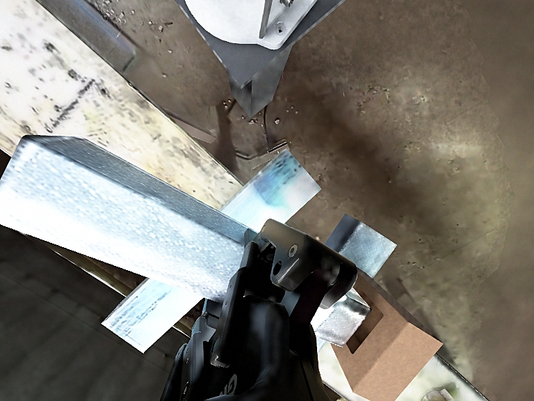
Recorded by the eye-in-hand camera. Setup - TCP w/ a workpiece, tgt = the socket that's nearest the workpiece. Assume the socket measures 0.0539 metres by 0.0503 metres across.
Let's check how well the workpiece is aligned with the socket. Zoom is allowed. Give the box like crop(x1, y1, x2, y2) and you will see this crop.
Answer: crop(190, 141, 450, 401)
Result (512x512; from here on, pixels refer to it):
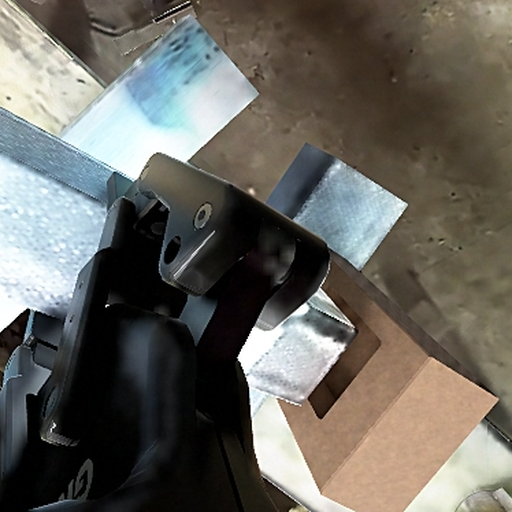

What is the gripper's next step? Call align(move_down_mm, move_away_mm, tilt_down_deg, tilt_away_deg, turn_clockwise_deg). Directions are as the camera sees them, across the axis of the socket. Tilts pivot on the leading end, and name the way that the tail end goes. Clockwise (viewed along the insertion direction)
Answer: align(-0.2, -4.5, -4, 9, -1)

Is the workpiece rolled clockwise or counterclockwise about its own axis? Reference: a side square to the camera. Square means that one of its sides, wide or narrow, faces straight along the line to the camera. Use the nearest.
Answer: clockwise
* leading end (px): (301, 332)
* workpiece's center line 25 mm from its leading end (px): (272, 319)
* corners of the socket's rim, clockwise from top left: (329, 284), (383, 342), (320, 421), (280, 349)
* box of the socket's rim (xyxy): [280, 284, 383, 421]
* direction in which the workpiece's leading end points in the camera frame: [0.80, 0.50, 0.35]
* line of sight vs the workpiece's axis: 40°
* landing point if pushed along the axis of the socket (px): (319, 343)
